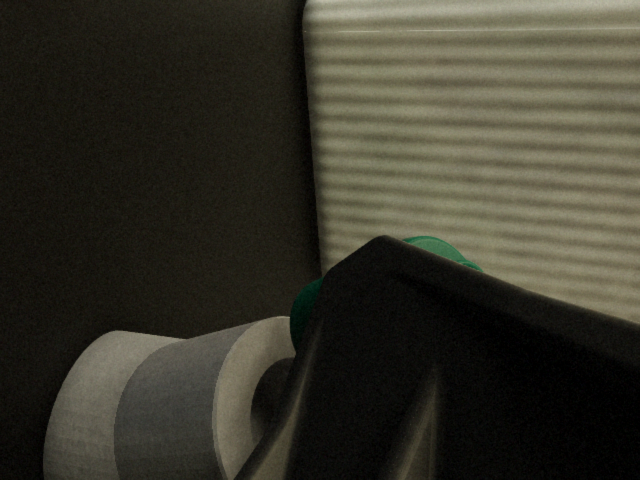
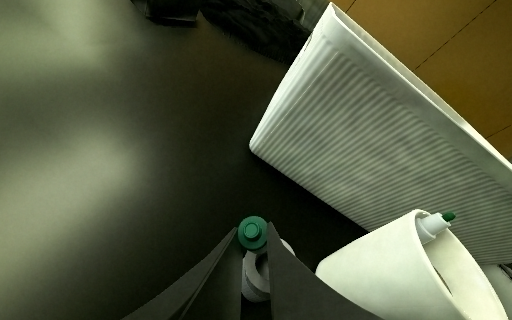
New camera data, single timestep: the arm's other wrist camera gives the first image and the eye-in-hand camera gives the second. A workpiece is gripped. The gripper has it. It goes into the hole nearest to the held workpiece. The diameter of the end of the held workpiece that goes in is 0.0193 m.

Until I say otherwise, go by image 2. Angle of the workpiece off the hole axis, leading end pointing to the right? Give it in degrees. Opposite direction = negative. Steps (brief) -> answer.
Leading end at (258, 240)
20 mm back along its center line: (253, 233)
If it were straight, that would be at (259, 229)
The difference has a component of 5.1 px to the left
At about 1.67 px/mm, that's 5.1 / 1.67 = 3.1 mm
Its tail end leans asin(3.1 / 20) = 9° that way, so its leading end points to the right
Answer: 9

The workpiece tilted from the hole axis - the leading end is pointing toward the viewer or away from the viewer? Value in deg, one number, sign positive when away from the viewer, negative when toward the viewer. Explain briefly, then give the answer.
Leading end at (258, 240)
20 mm back along its center line: (253, 233)
If it were straight, that would be at (259, 229)
The difference has a component of 5.0 px toward the viewer
At about 1.65 px/mm, that's 5.0 / 1.65 = 3.0 mm
Its tail end leans asin(3.0 / 20) = 9° that way, so its leading end points away from the viewer
Answer: 9

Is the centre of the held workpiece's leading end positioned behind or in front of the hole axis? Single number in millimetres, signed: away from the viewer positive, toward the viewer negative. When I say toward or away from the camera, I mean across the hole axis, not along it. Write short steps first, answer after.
Image 2: leading end at (258, 240), hole at (270, 262)
Image 1: leading end at (331, 330), hole at (298, 422)
Let g be the gap along the axis, d the offset away from image 2's camera, and s the offset to the right in image 2
s ≈ -10.8 mm
In image 2 it looks 9.4 mm out along the axis: 0.25 g + 0.96 d + 0.13 s = 9.4
In image 1 it looks 7.0 mm out along the axis: 0.73 g + 0.5 d + 0.46 s = 7.0
Solving: g = 10.6 mm, d = 8.5 mm
Answer: 8.5

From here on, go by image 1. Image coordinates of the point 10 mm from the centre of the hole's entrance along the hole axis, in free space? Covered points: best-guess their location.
(343, 416)

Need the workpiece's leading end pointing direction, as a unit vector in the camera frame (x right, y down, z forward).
[-0.59, 0.28, 0.76]

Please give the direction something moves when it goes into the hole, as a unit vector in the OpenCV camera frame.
[-0.75, 0.25, 0.62]

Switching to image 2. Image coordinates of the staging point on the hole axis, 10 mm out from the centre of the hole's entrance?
(272, 257)

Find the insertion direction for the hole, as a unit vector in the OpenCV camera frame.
[-0.02, 0.65, 0.76]

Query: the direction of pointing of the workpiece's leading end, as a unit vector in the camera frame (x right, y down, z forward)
[0.16, 0.55, 0.82]

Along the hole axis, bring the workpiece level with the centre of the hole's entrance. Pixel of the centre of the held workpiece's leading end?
(258, 245)

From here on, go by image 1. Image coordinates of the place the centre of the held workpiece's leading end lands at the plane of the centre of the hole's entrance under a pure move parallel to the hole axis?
(285, 341)

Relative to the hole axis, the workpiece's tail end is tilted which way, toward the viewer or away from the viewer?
toward
